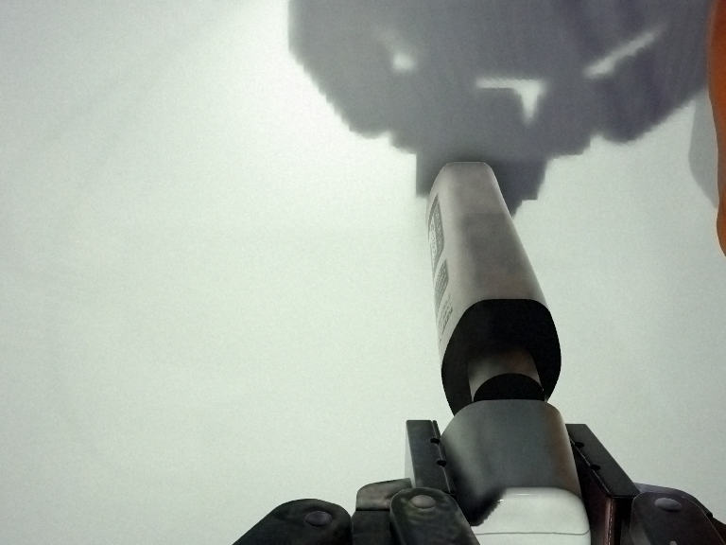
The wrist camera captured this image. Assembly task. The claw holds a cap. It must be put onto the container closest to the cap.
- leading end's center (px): (499, 466)
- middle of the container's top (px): (508, 401)
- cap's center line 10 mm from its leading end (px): (506, 504)
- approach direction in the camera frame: [0.02, -0.51, 0.86]
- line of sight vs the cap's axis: 55°
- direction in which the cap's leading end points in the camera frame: [0.00, -0.61, 0.79]
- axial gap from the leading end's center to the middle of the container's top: 20.4 mm
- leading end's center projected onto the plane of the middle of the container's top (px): (486, 405)
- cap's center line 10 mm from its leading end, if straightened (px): (506, 501)
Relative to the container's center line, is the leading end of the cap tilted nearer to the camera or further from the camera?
nearer
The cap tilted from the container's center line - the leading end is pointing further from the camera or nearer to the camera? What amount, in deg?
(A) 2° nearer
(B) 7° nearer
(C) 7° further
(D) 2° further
B
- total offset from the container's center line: 5.6 mm
